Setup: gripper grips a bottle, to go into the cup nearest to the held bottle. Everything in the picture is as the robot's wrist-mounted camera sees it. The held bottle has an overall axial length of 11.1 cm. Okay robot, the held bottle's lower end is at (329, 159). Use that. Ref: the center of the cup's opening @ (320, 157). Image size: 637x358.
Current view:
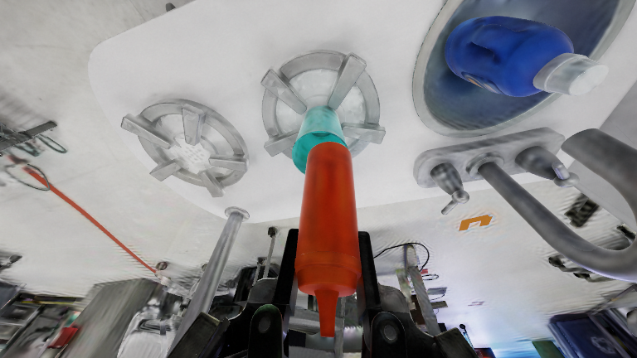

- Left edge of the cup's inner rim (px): (293, 157)
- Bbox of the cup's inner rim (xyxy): [293, 132, 347, 177]
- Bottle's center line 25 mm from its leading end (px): (329, 181)
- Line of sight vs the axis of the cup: 36°
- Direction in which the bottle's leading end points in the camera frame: [0.05, -0.72, 0.69]
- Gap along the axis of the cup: 7 mm
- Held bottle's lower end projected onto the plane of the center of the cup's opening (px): (329, 154)
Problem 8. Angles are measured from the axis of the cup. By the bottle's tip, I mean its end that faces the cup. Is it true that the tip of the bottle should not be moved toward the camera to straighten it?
Yes
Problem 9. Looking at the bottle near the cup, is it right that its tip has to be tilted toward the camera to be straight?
No
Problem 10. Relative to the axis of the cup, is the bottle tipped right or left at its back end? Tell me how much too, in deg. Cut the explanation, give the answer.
2° left
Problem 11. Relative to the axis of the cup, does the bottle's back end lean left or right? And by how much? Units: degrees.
2° left
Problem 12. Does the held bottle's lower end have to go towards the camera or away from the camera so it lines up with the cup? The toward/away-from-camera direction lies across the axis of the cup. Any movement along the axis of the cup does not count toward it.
Away
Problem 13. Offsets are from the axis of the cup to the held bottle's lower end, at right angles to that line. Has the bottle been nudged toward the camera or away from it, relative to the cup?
Toward it
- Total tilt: 4°
